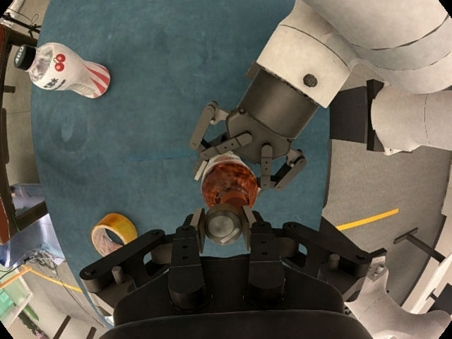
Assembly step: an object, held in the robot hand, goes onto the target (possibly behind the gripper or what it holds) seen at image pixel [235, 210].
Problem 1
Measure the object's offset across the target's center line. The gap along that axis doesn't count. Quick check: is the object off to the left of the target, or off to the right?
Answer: It's off to the left.

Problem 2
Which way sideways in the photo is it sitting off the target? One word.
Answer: left

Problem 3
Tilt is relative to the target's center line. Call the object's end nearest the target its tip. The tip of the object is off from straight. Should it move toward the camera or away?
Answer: toward

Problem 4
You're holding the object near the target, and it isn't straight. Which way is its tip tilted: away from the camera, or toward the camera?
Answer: away

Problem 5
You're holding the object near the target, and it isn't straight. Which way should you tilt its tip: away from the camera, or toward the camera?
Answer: toward

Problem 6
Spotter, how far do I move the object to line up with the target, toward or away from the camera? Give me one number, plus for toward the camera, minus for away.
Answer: +2 mm
